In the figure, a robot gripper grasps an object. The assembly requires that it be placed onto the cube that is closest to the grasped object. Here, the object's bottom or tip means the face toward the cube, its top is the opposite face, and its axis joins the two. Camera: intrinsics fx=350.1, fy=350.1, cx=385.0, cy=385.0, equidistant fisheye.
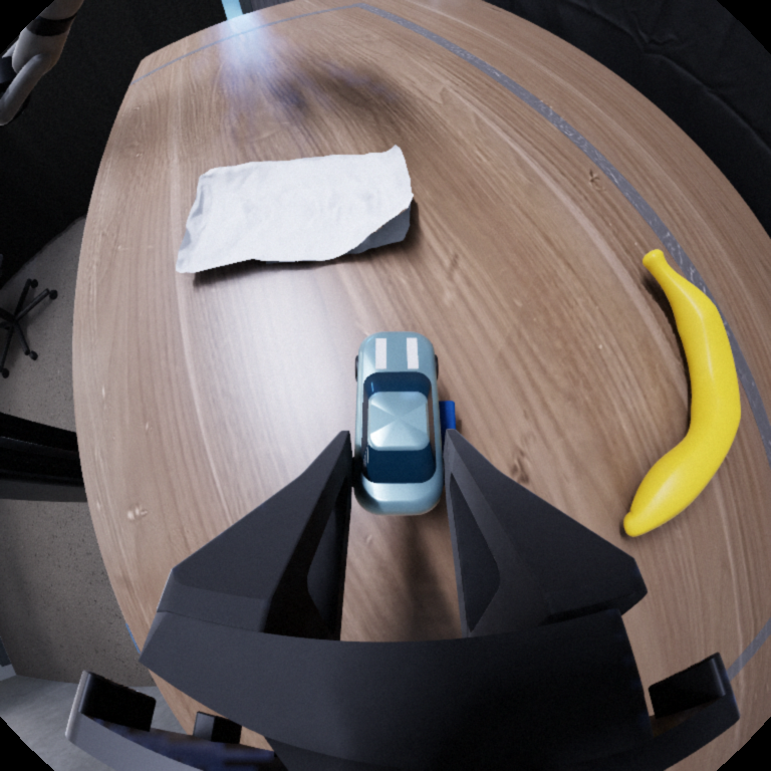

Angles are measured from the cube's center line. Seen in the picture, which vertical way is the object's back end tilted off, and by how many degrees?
Up, 13°
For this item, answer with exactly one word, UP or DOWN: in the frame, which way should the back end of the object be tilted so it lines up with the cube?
DOWN
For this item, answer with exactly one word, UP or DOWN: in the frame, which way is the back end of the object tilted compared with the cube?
UP
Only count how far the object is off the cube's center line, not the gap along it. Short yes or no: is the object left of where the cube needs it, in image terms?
Yes
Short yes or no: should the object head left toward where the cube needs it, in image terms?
No
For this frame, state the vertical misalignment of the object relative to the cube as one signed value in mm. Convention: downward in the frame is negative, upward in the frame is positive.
+1.3 mm
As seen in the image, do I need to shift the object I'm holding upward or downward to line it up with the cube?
downward
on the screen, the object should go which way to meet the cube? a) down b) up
a
